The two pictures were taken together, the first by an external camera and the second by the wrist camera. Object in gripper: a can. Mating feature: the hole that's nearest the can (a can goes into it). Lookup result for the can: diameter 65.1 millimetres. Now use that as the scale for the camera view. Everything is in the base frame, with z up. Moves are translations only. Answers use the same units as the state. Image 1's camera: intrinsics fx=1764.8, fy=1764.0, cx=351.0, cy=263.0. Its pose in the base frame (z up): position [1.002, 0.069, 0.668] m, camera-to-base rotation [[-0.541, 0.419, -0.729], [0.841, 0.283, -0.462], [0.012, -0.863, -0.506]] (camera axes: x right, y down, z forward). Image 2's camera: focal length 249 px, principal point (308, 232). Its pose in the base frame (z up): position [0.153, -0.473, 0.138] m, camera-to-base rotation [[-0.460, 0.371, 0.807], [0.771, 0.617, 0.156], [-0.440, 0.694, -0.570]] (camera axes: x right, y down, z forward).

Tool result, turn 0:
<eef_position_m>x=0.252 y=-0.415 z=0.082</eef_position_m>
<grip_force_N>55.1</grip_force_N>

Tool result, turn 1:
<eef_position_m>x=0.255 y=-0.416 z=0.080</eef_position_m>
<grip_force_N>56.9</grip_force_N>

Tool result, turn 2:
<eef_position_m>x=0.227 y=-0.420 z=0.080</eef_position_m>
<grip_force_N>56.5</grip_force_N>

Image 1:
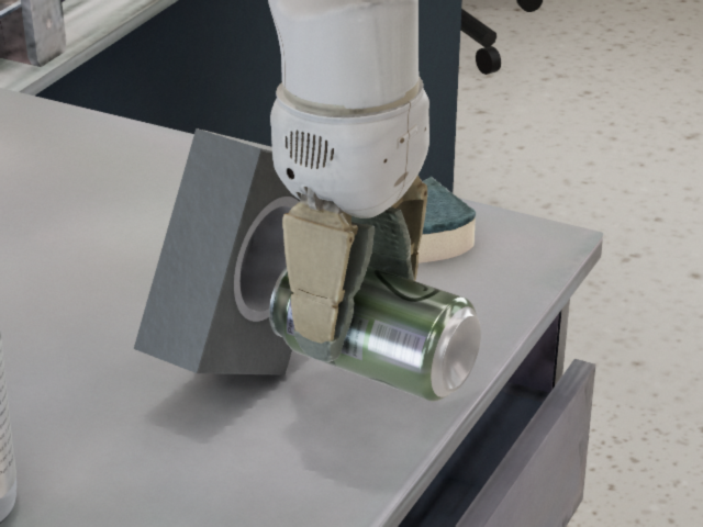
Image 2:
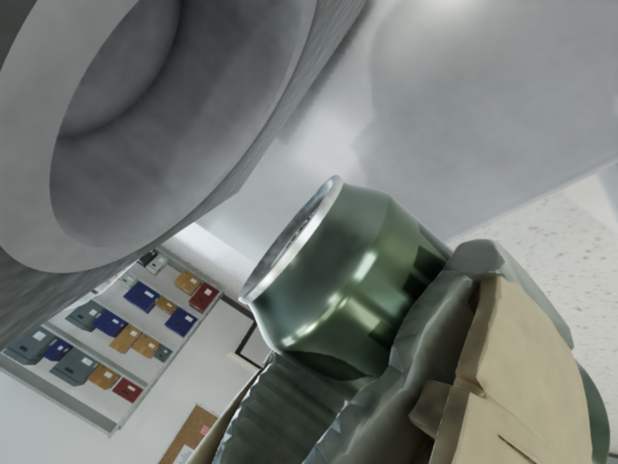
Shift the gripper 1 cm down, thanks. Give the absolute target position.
x=0.227 y=-0.420 z=0.070

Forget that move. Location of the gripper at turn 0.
x=0.252 y=-0.415 z=0.082

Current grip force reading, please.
56.5 N
